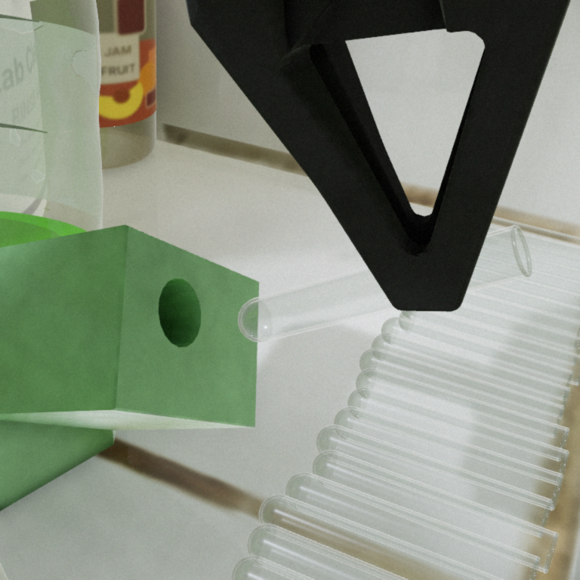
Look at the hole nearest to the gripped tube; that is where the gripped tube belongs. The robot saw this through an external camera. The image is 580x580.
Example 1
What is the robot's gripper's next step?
Tilt the gripped tube's rear end 8° down in the image, pivoting on its leading end. Shift the gripped tube 4.6 mm up in the image and 11.1 mm closer to the camera. Then guide it straight in.
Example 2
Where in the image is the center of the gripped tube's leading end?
x=241, y=324
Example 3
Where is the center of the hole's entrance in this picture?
x=180, y=312
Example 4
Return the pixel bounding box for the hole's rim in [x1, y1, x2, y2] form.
[158, 278, 200, 347]
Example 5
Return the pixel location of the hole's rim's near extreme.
x=158, y=314
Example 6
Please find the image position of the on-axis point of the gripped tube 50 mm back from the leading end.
x=424, y=276
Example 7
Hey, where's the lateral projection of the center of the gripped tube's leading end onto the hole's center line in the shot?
x=215, y=308
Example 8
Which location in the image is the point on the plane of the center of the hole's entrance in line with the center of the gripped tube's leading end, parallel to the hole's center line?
x=207, y=327
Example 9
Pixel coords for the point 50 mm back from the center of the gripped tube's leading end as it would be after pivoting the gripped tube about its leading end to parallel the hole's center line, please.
x=430, y=306
